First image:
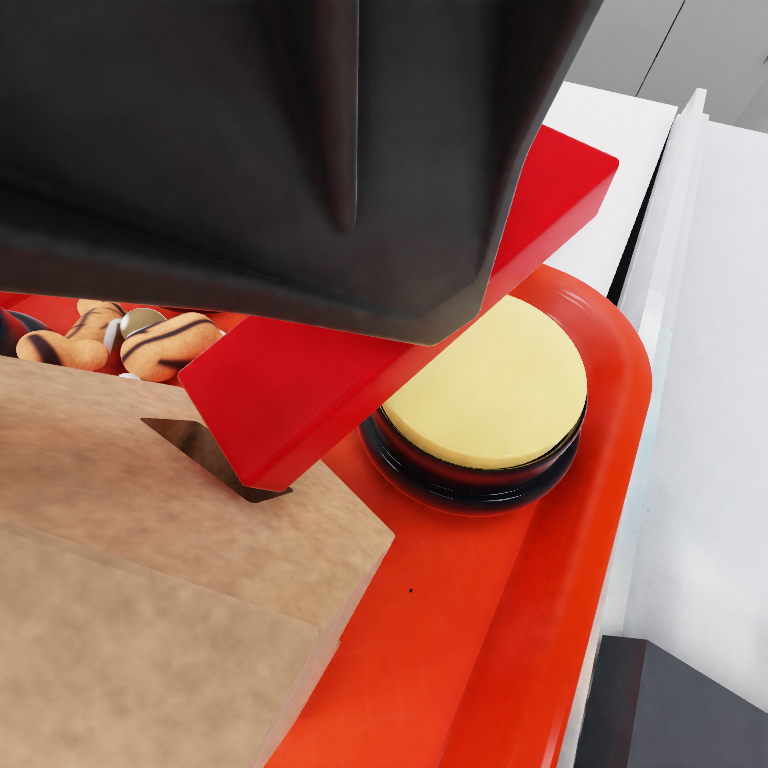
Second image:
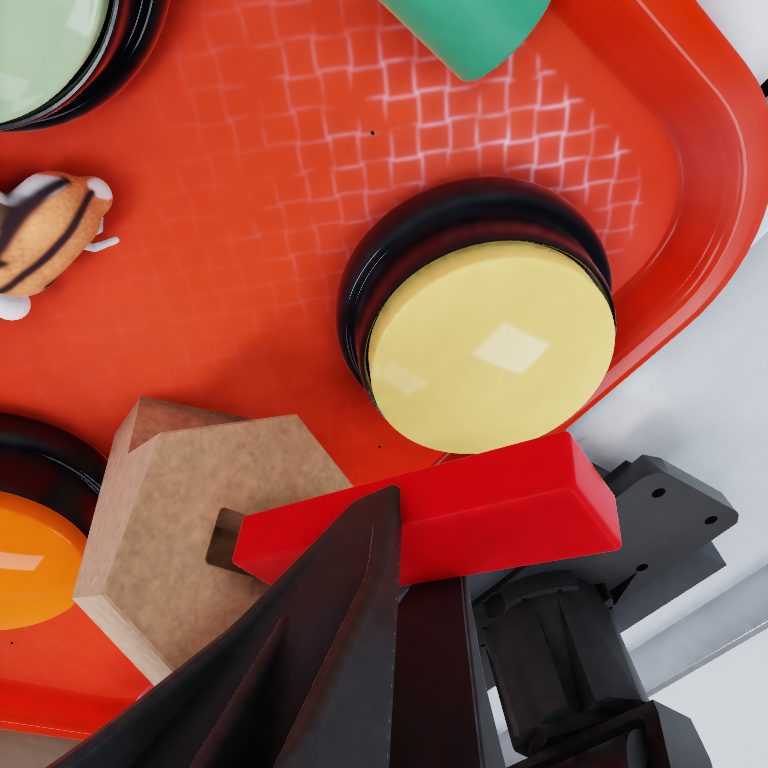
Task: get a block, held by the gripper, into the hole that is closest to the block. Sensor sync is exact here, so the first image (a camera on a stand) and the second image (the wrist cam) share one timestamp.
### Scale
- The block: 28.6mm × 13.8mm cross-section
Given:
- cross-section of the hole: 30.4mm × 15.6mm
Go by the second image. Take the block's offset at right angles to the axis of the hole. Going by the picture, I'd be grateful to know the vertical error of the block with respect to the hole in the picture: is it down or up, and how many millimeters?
Down, 3.4 mm
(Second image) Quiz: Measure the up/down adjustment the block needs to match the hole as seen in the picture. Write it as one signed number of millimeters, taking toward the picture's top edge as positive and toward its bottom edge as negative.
+3.4 mm
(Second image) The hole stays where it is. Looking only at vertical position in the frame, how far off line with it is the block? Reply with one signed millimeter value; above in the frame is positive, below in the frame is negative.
-3.4 mm
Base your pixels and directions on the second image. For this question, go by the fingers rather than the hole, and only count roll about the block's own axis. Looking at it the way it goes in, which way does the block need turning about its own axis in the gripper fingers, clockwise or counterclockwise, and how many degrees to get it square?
10° clockwise
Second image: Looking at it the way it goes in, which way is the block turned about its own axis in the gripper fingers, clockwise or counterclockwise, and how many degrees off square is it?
10° counterclockwise
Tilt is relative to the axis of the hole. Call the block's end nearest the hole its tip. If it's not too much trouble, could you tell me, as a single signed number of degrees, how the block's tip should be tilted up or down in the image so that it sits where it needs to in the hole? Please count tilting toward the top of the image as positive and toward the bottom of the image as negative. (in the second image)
+2°
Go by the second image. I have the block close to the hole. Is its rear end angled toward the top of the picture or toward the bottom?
Top
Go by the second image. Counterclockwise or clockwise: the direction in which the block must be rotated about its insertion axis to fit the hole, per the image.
counterclockwise
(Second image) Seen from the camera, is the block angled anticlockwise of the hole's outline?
No
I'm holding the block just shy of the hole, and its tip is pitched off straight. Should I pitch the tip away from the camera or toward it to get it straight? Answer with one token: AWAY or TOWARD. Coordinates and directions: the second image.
AWAY
